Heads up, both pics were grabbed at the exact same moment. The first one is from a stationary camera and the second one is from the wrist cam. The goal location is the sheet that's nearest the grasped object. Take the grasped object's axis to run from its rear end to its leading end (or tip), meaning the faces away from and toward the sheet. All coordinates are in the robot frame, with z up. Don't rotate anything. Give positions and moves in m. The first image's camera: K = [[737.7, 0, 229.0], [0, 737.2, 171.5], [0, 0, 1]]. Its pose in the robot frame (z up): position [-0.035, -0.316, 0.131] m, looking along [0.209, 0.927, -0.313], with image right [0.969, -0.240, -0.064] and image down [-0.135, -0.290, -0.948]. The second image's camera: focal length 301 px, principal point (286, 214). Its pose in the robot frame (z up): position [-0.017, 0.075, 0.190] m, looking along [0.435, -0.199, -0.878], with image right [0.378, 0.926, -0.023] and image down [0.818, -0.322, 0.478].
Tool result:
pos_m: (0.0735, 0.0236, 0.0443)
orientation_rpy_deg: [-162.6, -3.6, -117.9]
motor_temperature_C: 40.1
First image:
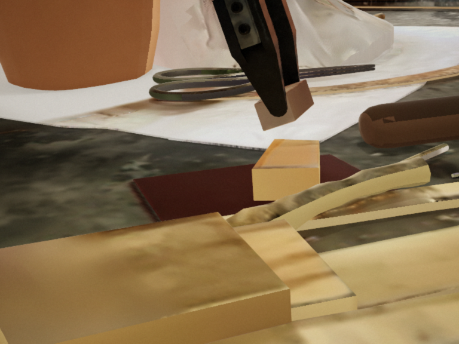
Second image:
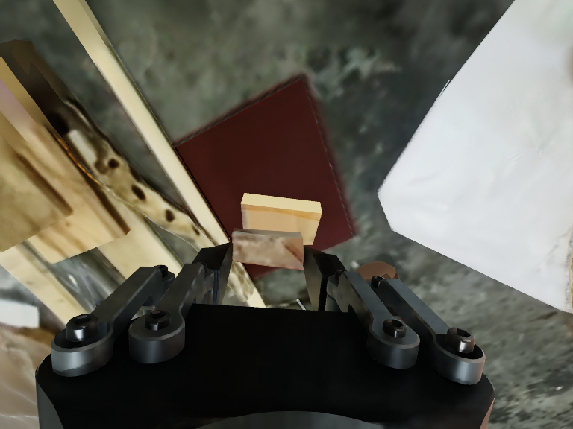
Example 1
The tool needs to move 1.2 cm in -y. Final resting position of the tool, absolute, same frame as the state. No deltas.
(0.0735, 0.0116, 0.0443)
